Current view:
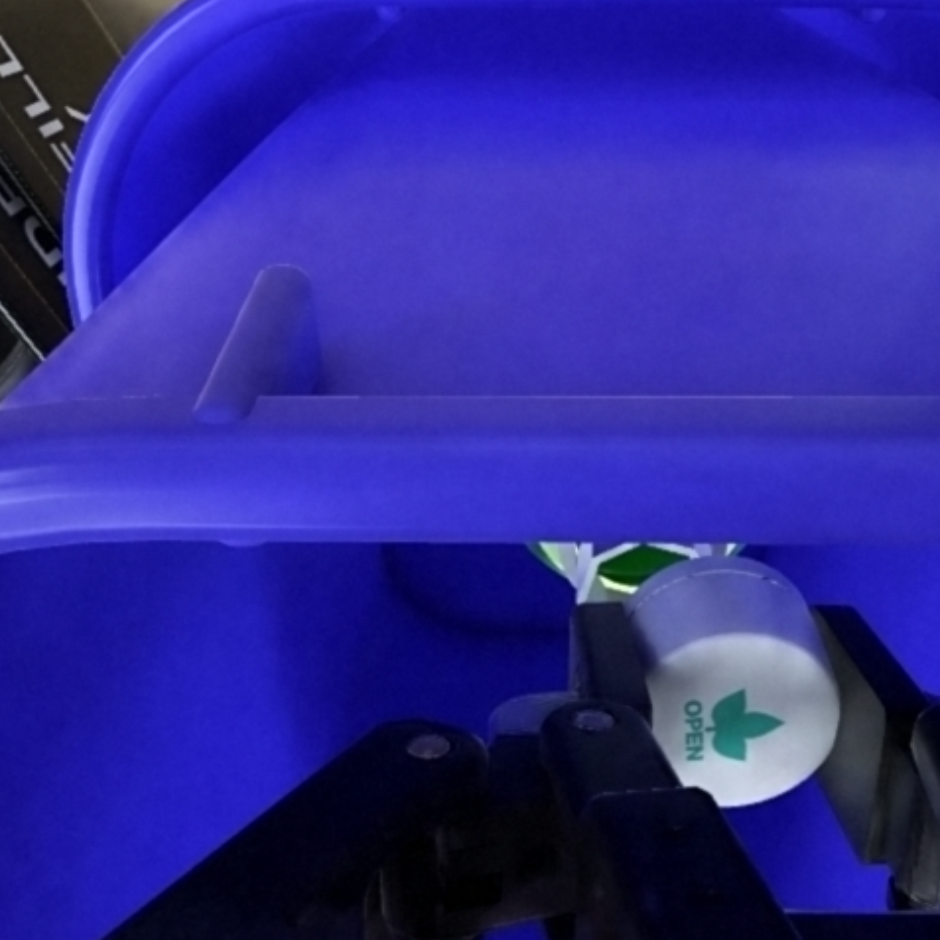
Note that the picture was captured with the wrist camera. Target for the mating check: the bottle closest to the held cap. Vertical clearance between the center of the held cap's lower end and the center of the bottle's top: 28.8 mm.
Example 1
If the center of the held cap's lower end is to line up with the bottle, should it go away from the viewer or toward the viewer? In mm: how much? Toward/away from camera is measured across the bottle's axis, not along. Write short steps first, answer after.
Leading end at (710, 641), bottle at (646, 597)
Gap along the axis ≈ 28.8 mm
Pushed straight on, it lands at (695, 544)
Its miss has a component of 46.7 px toward the viewer
Scale that way ≈ 4.91 px/mm
Offset = 46.7 / 4.91 = 9.5 mm
Answer: away, 9.5 mm

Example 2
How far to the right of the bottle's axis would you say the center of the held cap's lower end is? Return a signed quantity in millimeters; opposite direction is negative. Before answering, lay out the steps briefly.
Leading end at (710, 641), bottle at (646, 597)
Gap along the axis ≈ 28.8 mm
Pushed straight on, it lands at (695, 544)
Its miss has a component of 54.8 px to the right
Scale that way ≈ 5.84 px/mm
Offset = 54.8 / 5.84 = 9.4 mm
Answer: +9.4

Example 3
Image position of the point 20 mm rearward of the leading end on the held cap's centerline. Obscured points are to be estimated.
(731, 723)

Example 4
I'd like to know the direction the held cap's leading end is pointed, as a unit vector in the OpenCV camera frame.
[0.02, -0.56, 0.83]

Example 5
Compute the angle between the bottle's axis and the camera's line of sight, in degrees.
33 degrees

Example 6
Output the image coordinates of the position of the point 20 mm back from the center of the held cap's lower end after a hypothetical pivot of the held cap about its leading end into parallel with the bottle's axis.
(723, 725)
